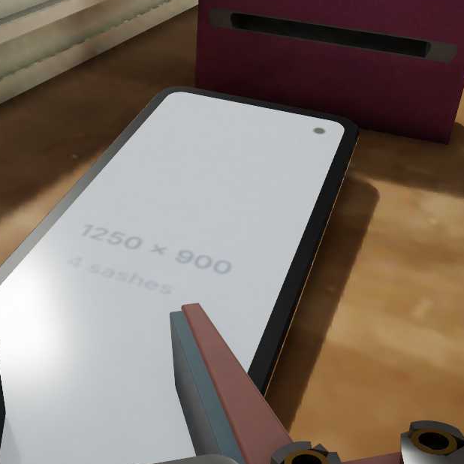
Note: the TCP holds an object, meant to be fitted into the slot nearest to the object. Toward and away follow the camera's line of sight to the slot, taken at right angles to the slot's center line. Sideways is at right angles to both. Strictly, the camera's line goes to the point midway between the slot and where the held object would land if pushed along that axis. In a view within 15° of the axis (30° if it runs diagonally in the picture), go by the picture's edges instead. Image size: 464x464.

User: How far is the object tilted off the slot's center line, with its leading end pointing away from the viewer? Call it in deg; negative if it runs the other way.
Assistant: -4

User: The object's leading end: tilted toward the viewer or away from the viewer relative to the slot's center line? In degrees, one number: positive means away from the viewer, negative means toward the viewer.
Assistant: -4

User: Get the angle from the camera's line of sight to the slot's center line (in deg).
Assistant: 21 degrees

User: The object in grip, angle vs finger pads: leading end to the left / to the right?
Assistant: Right

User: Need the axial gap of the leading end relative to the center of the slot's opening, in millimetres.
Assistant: 30.2 mm

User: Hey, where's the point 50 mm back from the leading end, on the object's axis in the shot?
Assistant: (219, 170)

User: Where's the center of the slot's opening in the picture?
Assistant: (326, 34)

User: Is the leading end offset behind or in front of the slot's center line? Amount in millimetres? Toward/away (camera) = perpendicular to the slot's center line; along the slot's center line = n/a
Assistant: Behind, 28.4 mm

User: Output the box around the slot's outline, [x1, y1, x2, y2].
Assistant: [229, 12, 432, 58]

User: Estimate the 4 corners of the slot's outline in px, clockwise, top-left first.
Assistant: (230, 12), (432, 42), (428, 58), (229, 27)

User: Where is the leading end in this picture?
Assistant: (260, 105)
